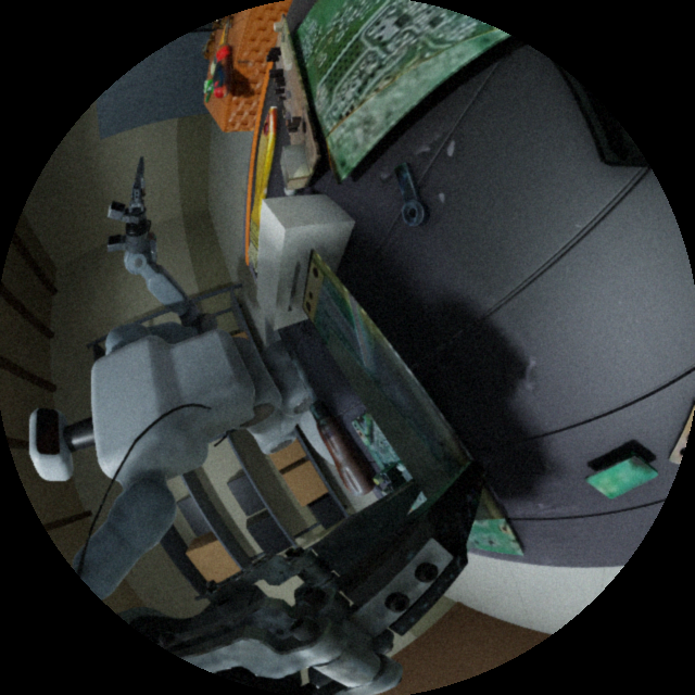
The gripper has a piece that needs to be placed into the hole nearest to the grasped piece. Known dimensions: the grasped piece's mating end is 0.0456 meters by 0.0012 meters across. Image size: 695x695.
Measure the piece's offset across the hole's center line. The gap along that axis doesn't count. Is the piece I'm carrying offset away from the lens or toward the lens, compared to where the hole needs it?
It's offset toward the lens.

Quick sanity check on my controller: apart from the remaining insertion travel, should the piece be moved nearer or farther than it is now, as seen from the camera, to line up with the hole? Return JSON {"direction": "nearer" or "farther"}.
{"direction": "farther"}

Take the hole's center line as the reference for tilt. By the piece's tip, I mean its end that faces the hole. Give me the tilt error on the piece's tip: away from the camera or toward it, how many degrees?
Away from the camera, 6.7°

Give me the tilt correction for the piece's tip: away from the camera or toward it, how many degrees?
Toward the camera, 6.7°

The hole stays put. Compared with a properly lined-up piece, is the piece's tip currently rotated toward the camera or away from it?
The tip is rotated 6.7° away from the camera.

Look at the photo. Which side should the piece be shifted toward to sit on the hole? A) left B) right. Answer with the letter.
A
